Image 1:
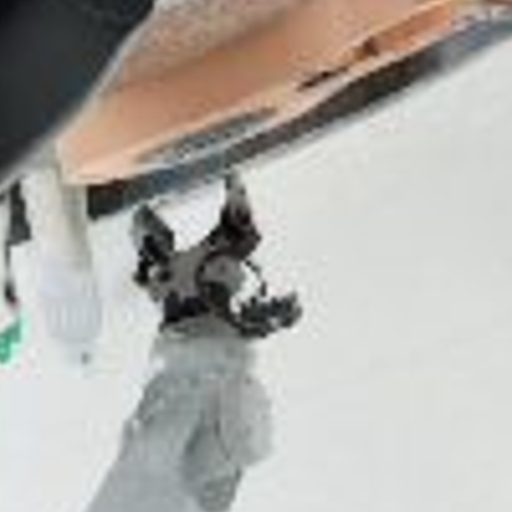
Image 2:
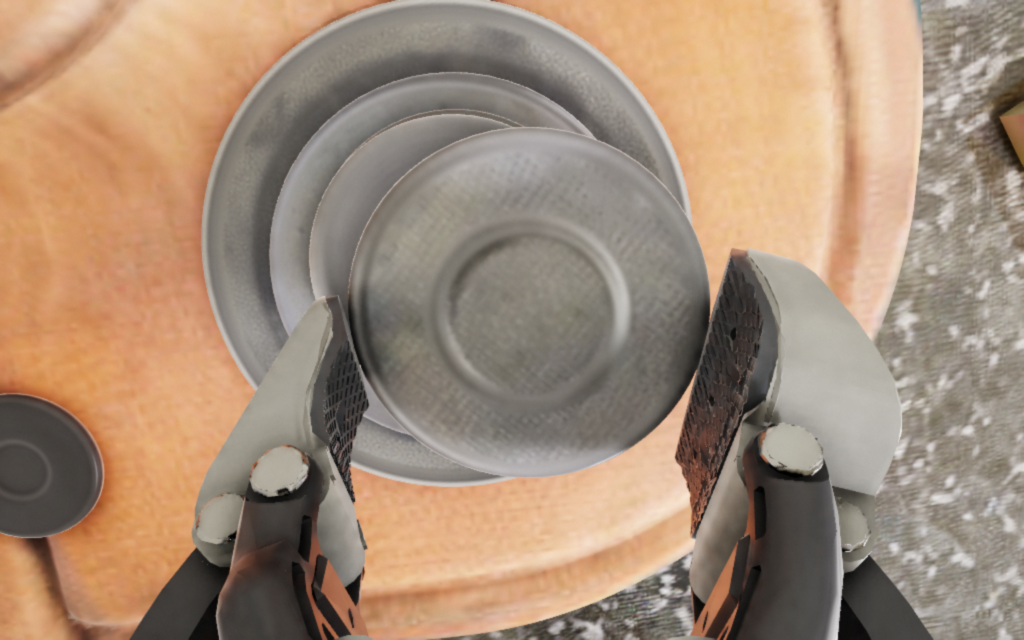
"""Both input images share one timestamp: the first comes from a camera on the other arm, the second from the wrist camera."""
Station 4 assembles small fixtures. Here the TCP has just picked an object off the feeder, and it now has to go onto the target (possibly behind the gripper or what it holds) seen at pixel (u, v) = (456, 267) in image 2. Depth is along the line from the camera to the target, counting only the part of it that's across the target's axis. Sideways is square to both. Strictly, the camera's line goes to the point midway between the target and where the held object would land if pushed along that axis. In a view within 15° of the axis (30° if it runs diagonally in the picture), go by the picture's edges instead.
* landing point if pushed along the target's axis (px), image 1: (187, 159)
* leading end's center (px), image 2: (527, 314)
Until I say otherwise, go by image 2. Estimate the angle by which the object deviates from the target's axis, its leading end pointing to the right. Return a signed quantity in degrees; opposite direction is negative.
4.4
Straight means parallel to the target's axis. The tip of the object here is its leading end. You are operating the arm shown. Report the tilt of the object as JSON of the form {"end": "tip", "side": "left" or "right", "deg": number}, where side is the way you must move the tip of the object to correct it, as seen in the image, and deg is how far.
{"end": "tip", "side": "left", "deg": 4.4}
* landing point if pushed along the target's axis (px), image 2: (519, 290)
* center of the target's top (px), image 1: (206, 153)
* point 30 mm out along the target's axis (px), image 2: (450, 286)
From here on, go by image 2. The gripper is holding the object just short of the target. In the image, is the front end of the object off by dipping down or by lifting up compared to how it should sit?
up
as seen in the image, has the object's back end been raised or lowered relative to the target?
it's been lowered.
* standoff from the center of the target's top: 31 mm
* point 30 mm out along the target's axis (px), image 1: (213, 184)
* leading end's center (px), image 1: (194, 191)
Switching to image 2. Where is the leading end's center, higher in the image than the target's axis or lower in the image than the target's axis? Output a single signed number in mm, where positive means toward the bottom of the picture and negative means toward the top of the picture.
6
